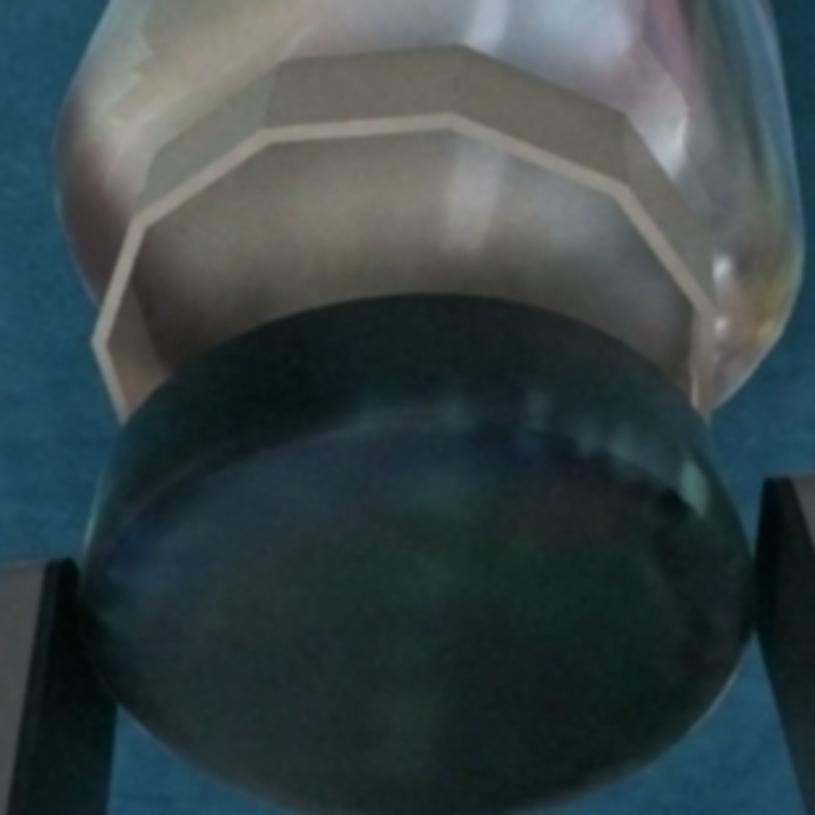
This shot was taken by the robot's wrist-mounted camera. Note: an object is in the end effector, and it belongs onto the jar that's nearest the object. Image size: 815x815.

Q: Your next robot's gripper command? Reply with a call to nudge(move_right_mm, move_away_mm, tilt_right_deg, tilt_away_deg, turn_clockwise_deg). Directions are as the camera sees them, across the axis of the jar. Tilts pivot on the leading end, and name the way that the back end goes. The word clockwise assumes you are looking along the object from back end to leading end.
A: nudge(-3.1, -17.0, -7, 2, 0)

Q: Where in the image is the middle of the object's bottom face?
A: (410, 555)

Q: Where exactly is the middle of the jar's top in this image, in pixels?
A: (399, 390)

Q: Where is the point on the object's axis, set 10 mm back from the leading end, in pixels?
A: (414, 628)

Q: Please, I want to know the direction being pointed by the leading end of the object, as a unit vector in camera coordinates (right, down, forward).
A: [0.01, -0.74, 0.67]

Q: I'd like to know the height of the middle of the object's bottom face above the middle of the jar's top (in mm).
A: 6.4 mm

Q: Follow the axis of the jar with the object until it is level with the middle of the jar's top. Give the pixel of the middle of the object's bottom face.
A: (415, 511)
